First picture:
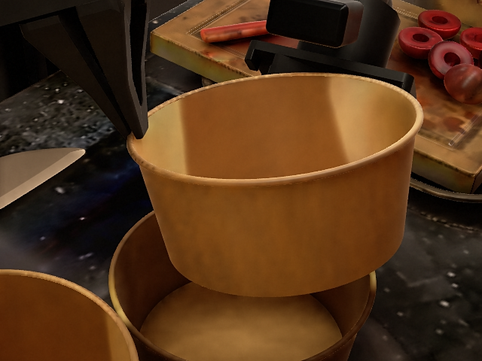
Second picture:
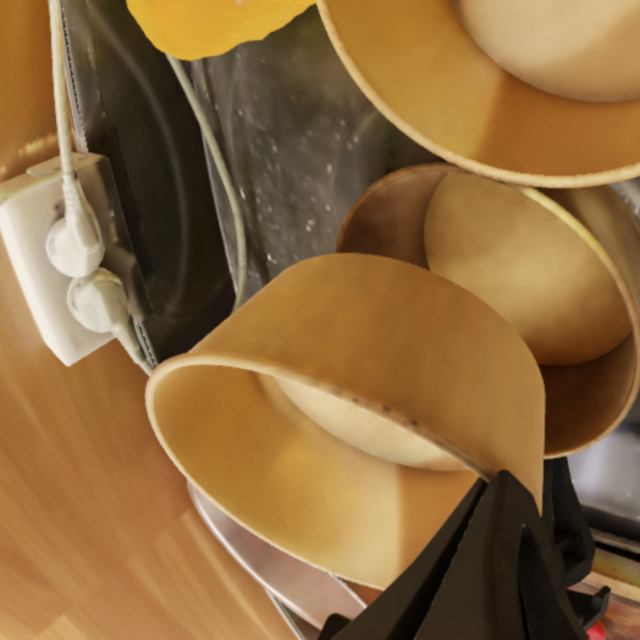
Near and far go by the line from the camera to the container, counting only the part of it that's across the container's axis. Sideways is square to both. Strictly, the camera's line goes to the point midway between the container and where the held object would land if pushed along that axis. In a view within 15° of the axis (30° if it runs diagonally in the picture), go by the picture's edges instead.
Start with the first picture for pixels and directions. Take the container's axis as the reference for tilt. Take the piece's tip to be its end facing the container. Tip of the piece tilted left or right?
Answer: Right
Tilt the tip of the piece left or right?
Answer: Left
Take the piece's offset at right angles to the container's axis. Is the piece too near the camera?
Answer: Yes
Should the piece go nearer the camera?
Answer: No
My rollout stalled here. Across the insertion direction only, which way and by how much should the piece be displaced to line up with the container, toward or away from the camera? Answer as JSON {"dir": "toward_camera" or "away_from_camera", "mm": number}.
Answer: {"dir": "away_from_camera", "mm": 2}
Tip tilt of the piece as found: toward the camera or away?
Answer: As found, the tip is tilted 13° toward the camera.
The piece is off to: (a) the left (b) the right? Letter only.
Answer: b
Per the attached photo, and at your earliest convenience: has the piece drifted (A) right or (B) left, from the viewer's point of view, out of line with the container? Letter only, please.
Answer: A
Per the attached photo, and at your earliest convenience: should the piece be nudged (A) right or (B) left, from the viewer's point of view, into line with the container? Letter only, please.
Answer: B
